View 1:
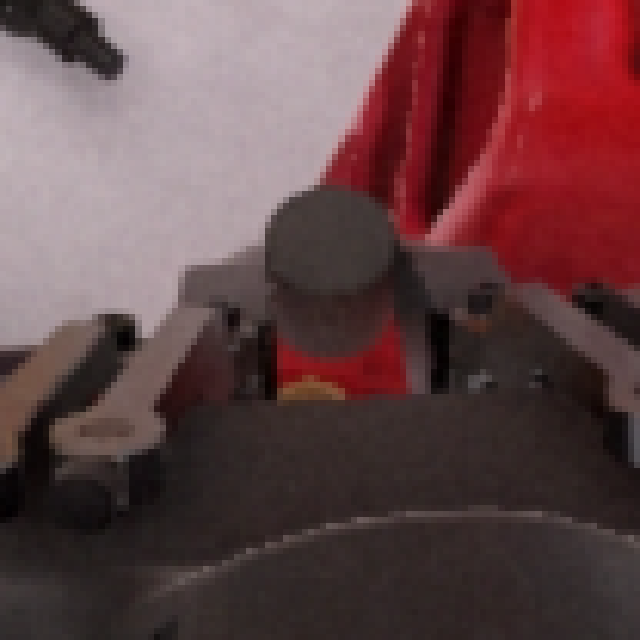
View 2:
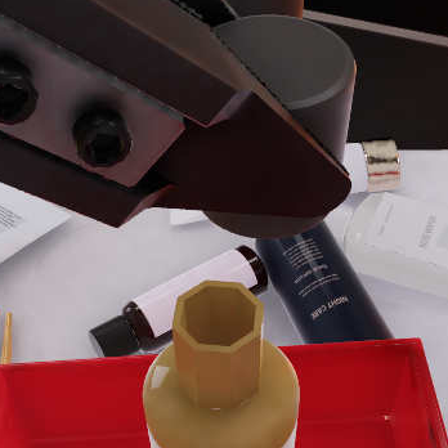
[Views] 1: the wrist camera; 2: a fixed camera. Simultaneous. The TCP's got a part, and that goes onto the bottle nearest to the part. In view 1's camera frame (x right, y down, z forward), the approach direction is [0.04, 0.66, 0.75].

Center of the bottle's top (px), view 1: (309, 418)
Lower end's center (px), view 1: (329, 307)
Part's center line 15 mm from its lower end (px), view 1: (330, 263)
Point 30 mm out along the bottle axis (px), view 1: (312, 352)
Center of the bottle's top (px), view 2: (217, 314)
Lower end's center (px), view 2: (264, 189)
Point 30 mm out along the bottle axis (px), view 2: (213, 197)
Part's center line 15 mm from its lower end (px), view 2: (268, 108)
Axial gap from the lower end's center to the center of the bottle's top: 33 mm
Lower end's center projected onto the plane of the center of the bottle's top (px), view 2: (260, 320)
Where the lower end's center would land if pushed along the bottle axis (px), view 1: (325, 384)

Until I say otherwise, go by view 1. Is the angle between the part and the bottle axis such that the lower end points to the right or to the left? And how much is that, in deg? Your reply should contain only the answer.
1° right

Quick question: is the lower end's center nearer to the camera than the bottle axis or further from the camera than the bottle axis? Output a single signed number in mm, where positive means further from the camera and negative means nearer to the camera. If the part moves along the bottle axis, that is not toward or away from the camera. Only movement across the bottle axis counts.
8

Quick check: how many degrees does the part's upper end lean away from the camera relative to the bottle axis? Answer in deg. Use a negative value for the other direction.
1
